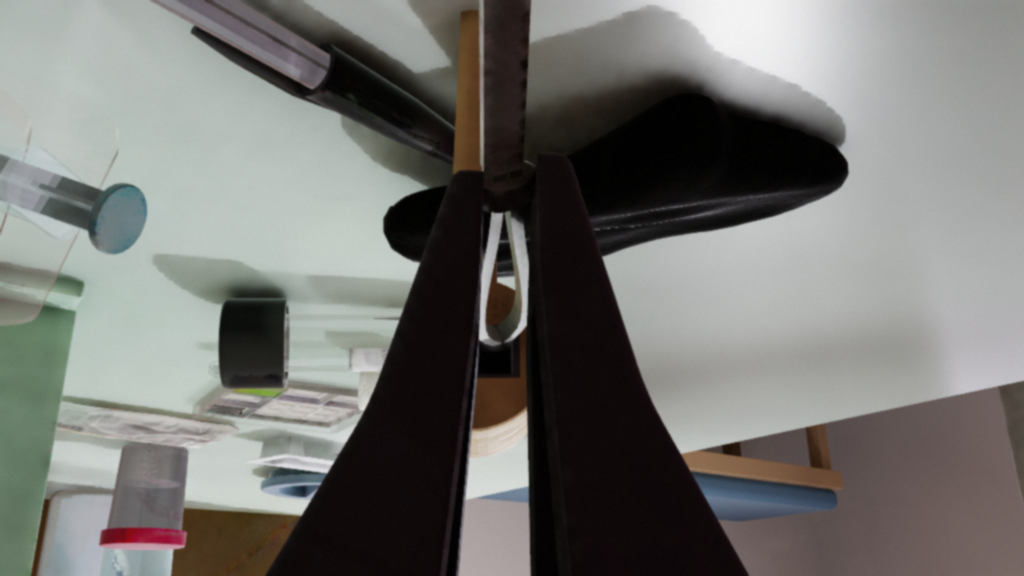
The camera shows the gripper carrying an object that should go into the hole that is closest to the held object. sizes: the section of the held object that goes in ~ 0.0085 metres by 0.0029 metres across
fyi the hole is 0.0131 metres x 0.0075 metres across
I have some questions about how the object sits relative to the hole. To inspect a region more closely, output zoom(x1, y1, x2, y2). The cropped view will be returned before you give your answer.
zoom(380, 180, 600, 400)
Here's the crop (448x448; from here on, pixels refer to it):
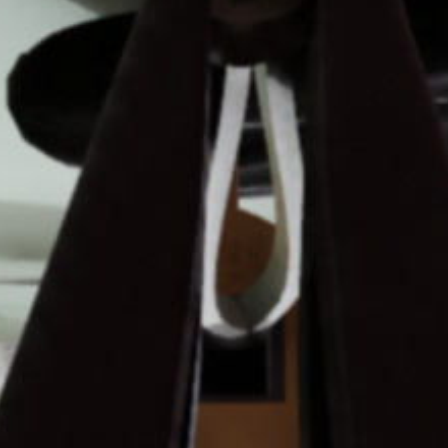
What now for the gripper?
Swing the object's tail end 7° closer to the camera, pivoting on its leading end. Roll it 18° clockwise, as seen from its tail end. Move the object 4.4 mm left. Then push it straight in.
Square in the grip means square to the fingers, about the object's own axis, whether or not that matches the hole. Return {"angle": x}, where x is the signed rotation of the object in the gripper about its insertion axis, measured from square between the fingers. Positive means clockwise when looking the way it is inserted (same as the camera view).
{"angle": -20}
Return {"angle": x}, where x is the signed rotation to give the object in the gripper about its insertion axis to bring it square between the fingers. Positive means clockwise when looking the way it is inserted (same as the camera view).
{"angle": 20}
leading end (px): (243, 315)
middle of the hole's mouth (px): (186, 349)
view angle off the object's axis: 25°
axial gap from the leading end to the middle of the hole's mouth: 7.5 mm
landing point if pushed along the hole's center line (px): (243, 345)
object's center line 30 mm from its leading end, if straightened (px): (246, 158)
